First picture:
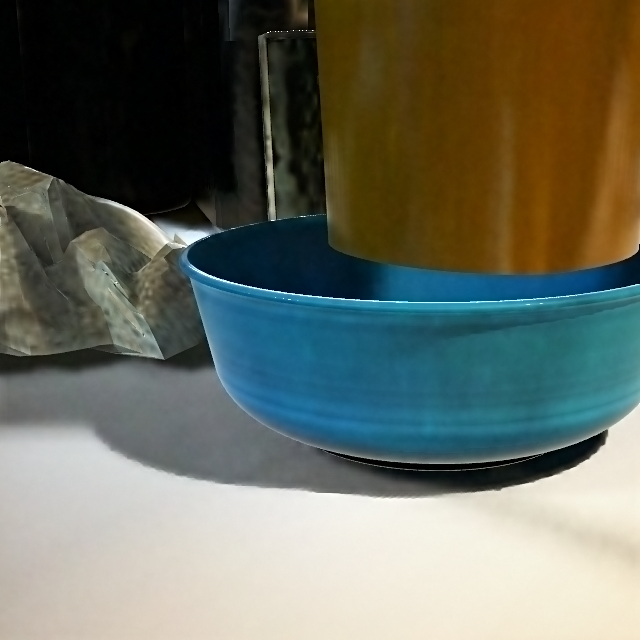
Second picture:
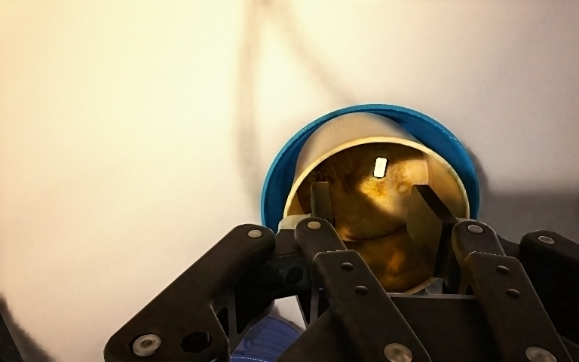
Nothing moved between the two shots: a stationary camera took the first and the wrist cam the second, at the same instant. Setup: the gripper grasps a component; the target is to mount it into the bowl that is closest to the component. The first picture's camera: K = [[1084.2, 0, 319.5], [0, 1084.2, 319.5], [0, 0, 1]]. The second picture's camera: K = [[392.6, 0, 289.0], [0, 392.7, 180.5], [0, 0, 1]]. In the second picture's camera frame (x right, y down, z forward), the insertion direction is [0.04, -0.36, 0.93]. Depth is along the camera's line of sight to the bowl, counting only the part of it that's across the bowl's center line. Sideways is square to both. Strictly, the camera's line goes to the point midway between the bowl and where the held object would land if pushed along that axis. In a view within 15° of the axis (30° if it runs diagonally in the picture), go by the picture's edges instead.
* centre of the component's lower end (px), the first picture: (480, 247)
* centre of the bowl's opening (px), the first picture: (432, 246)
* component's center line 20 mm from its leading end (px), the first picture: (482, 152)
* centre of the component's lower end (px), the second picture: (357, 175)
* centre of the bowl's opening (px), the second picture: (368, 213)
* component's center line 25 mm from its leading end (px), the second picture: (364, 195)
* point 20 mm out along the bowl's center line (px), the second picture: (374, 230)
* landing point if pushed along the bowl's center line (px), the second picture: (356, 172)
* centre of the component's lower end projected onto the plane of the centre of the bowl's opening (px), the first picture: (480, 265)
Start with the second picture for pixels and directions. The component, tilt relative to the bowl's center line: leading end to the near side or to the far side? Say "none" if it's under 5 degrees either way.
none
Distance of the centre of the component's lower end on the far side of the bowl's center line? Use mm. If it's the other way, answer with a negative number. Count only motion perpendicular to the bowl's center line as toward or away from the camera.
-24.5
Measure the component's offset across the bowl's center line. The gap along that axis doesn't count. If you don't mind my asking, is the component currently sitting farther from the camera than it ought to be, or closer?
closer
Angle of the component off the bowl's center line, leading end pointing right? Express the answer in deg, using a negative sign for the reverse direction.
1
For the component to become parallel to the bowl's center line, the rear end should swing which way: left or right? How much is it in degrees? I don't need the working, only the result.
1 degree right
